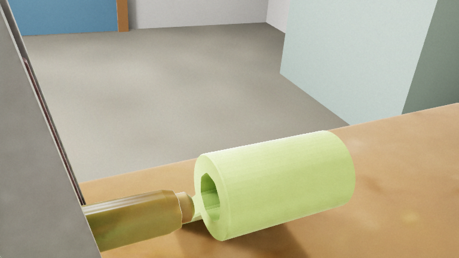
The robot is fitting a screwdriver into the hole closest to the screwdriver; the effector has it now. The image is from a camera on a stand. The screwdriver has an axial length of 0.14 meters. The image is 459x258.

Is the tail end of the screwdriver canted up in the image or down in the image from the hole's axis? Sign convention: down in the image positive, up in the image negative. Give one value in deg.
-1

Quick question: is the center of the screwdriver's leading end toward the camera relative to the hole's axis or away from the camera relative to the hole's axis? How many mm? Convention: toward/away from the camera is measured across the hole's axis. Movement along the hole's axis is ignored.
away, 1.1 mm

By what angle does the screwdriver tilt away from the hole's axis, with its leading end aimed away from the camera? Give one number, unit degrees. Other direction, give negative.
1

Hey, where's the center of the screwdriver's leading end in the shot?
(190, 205)

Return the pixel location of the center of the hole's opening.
(209, 197)

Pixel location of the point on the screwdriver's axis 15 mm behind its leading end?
(146, 216)

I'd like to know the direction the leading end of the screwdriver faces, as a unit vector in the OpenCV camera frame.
[0.89, -0.14, 0.43]

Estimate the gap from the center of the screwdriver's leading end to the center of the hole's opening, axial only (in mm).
6.8 mm

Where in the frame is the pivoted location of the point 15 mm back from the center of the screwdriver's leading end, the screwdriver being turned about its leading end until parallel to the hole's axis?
(146, 216)

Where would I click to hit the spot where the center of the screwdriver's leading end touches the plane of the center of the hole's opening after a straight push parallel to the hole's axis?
(209, 201)
